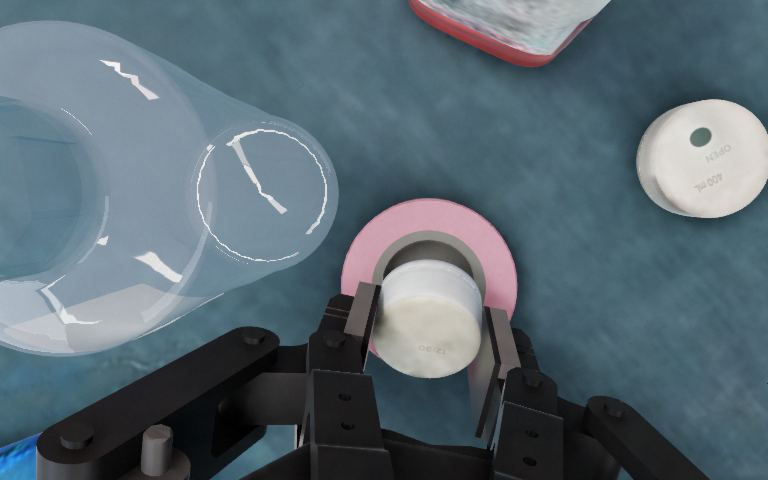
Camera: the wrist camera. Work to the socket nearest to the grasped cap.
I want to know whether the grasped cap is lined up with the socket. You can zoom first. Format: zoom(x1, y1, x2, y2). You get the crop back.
zoom(330, 210, 510, 390)
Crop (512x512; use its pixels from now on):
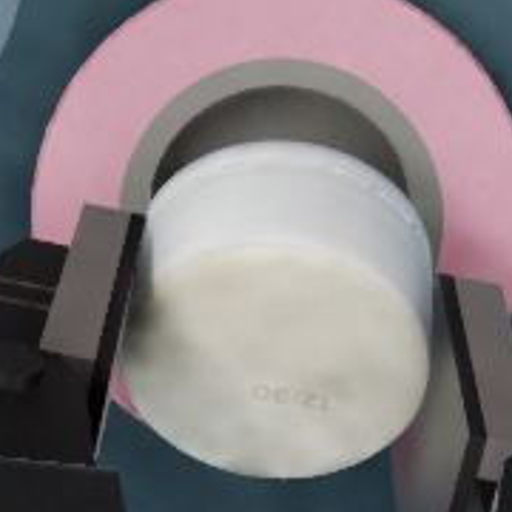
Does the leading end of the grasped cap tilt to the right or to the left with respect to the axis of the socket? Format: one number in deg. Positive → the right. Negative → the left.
3.5
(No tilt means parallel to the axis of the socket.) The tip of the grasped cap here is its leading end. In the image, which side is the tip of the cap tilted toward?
Right
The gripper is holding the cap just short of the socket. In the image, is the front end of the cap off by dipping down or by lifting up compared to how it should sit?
up
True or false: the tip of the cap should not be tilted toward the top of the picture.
True
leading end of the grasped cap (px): (282, 258)
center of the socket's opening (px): (280, 219)
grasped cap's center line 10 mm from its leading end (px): (277, 319)
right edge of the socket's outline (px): (415, 220)
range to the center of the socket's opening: 23.8 cm
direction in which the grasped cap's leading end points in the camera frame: [0.11, -0.55, 0.83]
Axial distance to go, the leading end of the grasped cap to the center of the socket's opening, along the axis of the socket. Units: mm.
Hard to tell when looking along the axis: about 25 to 50 mm. A side view would help.
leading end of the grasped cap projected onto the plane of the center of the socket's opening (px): (279, 215)
